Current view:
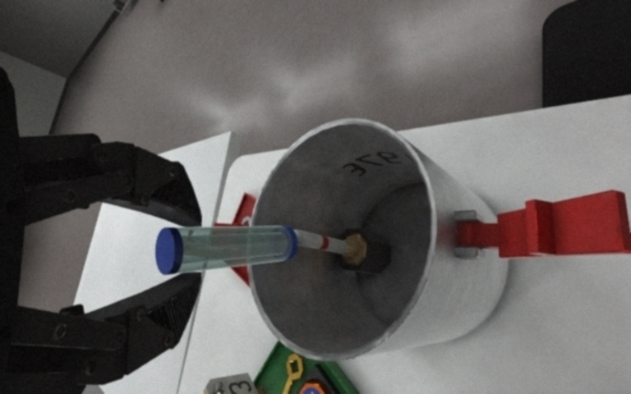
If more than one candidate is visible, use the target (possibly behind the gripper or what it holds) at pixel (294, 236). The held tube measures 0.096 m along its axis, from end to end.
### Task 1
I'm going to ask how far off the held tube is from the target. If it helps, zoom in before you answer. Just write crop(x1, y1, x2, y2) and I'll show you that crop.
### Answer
crop(210, 170, 310, 270)
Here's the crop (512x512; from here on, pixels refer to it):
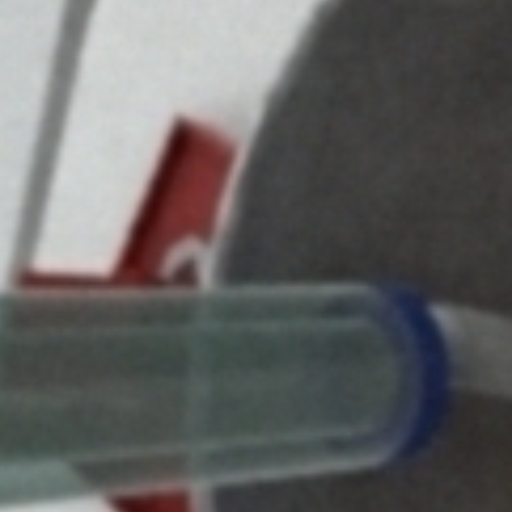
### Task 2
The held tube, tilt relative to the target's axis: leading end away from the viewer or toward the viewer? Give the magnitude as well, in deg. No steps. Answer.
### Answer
1° away
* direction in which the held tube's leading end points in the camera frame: [0.68, 0.06, 0.73]
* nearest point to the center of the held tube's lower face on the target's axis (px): (400, 334)
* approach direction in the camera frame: [0.67, 0.24, 0.71]
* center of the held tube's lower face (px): (389, 373)
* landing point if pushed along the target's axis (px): (420, 379)
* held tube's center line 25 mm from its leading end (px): (261, 382)
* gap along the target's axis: 0.0068 m
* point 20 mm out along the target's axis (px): (336, 320)
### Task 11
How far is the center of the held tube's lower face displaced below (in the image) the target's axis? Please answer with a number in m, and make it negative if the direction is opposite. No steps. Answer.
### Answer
0.0064
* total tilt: 11°
